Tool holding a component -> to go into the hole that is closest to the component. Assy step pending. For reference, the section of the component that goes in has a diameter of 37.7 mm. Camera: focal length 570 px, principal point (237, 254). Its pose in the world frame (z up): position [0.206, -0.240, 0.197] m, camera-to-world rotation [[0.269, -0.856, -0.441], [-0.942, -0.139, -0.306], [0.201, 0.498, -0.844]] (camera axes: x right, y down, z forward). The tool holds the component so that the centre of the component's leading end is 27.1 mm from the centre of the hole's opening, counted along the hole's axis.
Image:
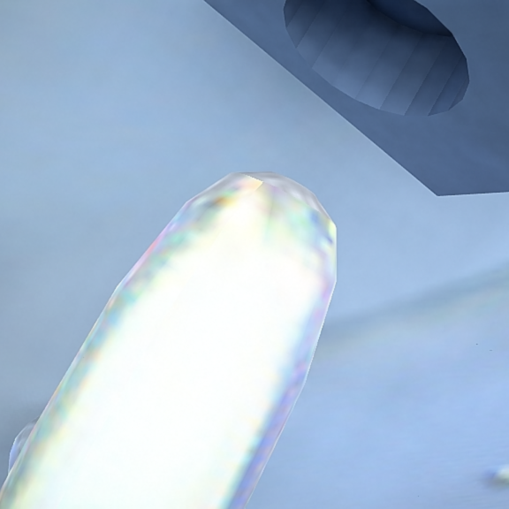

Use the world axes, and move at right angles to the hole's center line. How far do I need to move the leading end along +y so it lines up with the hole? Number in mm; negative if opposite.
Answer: 3.2
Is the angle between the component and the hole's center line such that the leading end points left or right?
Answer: left
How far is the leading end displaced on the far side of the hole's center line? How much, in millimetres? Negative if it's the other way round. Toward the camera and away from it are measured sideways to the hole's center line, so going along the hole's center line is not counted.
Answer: 12.5
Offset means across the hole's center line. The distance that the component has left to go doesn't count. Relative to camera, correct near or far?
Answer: Near
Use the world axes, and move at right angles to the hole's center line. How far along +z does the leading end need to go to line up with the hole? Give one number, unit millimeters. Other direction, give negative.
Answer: 9.8
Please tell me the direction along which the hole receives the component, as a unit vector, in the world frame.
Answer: [0.80, -0.41, -0.44]
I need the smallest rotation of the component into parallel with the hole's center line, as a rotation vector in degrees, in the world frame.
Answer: [0, 5, -6]
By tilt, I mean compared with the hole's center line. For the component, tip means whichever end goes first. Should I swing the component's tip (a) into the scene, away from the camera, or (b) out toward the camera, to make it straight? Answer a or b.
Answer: a
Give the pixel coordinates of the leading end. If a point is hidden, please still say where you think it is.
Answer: (291, 184)
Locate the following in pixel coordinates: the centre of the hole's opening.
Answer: (370, 53)
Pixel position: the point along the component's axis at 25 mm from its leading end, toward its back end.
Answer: (235, 290)
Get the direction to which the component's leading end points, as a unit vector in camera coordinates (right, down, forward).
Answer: [0.46, -0.89, 0.02]
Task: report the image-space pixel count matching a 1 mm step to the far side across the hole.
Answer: 2.9
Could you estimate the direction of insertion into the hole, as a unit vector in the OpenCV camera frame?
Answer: [0.51, -0.85, 0.14]
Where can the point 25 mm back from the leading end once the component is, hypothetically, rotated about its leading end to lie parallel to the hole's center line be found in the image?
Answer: (230, 287)
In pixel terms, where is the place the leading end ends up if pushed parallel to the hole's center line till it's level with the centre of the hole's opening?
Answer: (353, 80)
